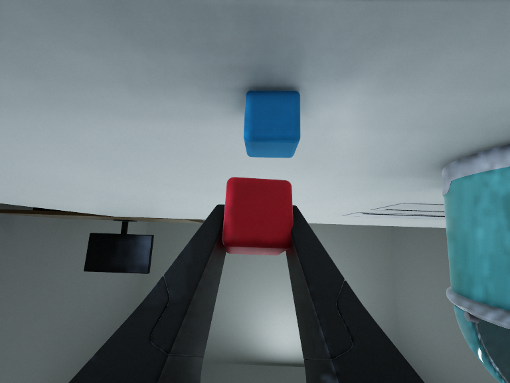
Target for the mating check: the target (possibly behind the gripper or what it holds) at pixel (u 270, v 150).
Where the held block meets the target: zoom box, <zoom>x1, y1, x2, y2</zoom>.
<zoom>150, 80, 350, 280</zoom>
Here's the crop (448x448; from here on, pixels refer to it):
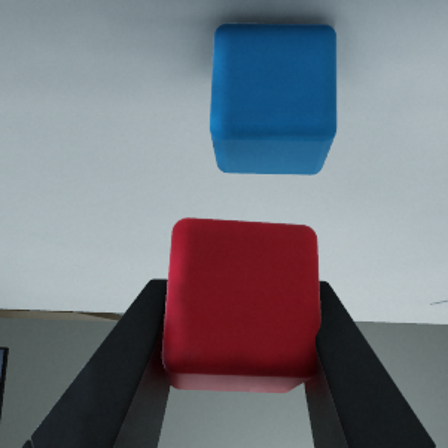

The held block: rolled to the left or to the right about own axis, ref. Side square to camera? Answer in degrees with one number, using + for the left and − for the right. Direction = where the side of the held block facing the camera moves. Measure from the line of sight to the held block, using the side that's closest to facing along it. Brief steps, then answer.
Across its leading end, its midline runs from (175, 241) to (302, 248)
Square to the camera, that would run from (176, 243) to (303, 246)
So it's rolled about 5° to the right
Final answer: -5

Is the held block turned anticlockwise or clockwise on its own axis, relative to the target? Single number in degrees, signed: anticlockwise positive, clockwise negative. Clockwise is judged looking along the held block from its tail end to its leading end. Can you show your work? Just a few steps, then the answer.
Across its leading end, its midline runs from (175, 241) to (302, 248)
Matched to the target, that would run from (176, 244) to (303, 246)
So it's rolled about 7° clockwise
Final answer: -7

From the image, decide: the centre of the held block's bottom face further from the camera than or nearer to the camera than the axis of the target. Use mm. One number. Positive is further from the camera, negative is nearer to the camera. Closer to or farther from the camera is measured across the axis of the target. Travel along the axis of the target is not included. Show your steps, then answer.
Leading end at (239, 245), target at (270, 158)
Gap along the axis ≈ 22.9 mm
Pushed straight on, it lands at (243, 133)
Its miss has a component of 24.7 px nearer to the camera
Scale that way ≈ 1.8 px/mm
Offset = 24.7 / 1.8 = 13.7 mm
Final answer: -13.7

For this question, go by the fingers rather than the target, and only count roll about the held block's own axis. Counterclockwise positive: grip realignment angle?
+6°

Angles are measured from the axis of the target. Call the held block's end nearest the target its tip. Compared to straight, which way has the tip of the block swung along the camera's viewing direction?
Away from the camera

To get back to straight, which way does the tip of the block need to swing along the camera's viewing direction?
Toward the camera

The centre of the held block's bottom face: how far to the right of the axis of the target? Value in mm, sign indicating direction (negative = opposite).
-6.0

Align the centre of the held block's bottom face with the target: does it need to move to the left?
no
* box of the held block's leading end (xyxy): [174, 211, 318, 271]
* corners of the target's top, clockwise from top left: (210, 135), (335, 137), (319, 177), (218, 175)
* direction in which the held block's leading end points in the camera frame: [0.03, -0.93, 0.38]
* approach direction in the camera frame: [0.03, -0.98, 0.18]
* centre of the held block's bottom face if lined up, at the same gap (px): (268, 258)
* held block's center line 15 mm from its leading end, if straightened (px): (237, 324)
